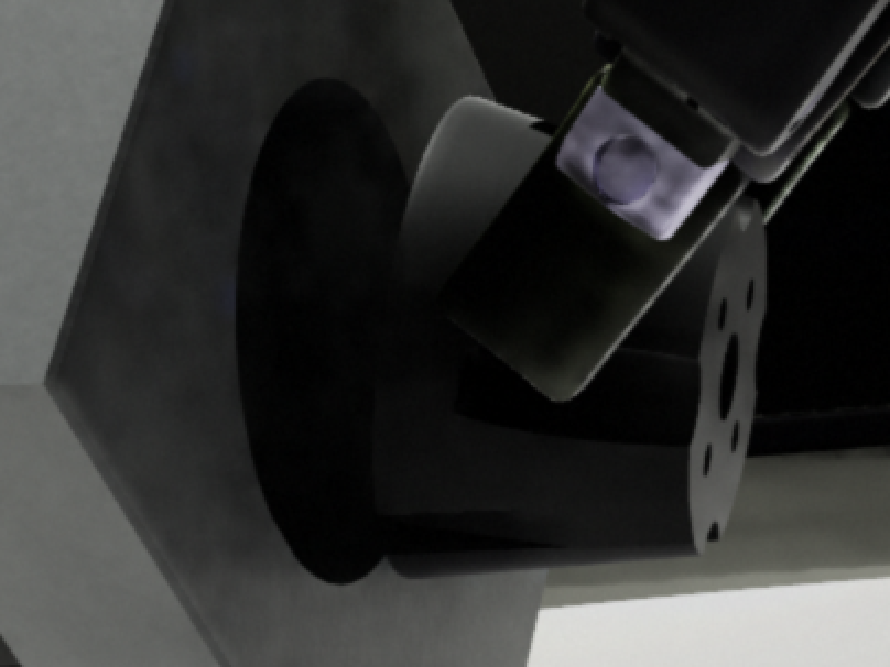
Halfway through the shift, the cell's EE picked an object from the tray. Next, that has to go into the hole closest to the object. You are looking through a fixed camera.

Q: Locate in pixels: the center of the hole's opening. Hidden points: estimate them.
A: (338, 330)
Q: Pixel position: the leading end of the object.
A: (442, 337)
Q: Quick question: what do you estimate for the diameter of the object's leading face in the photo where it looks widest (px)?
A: 484
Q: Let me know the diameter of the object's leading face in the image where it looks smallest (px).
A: 116
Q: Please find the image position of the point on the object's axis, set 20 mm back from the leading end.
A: (592, 358)
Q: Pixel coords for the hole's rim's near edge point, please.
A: (235, 333)
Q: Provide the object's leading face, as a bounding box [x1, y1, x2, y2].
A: [372, 97, 504, 577]
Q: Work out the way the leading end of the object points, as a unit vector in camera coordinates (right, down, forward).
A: [-0.96, -0.13, 0.27]
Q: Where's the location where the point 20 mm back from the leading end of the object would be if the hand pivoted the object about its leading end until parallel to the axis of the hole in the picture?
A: (588, 333)
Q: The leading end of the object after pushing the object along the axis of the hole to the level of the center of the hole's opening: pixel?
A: (373, 339)
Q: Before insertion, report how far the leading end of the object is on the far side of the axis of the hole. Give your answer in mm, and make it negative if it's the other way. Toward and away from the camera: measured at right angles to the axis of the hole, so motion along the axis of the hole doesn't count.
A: 11.7
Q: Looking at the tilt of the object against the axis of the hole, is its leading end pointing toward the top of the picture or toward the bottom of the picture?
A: Up
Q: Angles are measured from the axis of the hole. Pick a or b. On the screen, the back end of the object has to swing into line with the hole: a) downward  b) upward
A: b
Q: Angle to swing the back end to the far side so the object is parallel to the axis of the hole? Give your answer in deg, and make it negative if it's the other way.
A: -7
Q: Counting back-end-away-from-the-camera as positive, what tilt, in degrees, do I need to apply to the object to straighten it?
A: -7 degrees
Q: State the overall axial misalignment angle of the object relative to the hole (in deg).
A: 12
